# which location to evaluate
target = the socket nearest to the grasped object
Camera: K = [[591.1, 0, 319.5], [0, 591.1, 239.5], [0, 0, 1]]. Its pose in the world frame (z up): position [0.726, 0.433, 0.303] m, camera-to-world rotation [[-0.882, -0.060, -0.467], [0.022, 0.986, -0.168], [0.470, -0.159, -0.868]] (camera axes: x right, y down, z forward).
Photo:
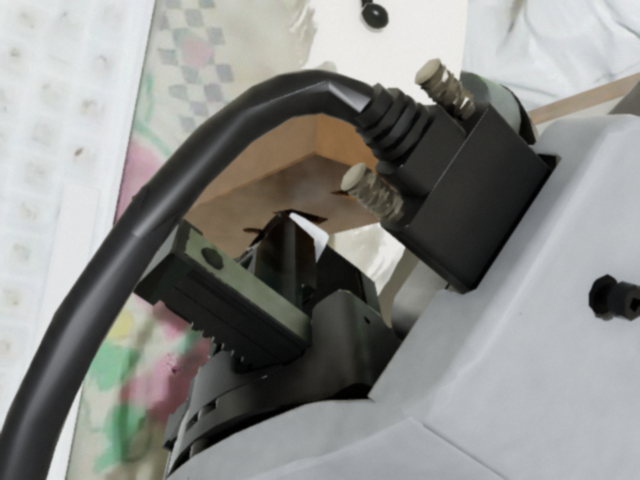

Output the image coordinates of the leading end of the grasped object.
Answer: (313, 222)
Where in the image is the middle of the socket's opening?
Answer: (302, 216)
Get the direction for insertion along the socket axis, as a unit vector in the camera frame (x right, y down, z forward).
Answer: [0.09, -0.97, 0.23]
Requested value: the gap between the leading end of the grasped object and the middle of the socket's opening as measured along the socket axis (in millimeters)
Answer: 4 mm
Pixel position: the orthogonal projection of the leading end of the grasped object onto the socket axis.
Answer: (301, 228)
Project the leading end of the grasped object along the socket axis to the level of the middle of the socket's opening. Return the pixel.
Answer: (314, 211)
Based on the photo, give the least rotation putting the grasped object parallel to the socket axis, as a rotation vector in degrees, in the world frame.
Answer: [6, -1, 18]
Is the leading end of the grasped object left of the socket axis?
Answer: no
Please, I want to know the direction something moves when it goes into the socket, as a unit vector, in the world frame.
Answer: [-0.12, -0.99, 0.00]
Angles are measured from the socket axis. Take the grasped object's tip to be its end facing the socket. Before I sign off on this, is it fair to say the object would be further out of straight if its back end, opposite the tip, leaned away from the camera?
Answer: No
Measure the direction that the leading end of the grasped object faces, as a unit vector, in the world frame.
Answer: [-0.43, -0.90, 0.10]
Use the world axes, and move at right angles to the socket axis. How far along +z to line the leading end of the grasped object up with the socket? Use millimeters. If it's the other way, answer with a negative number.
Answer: -10
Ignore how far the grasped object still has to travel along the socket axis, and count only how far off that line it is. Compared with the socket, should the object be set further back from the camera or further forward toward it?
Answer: Further back
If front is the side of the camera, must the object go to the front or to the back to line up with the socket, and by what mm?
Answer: To the back, 9 mm.
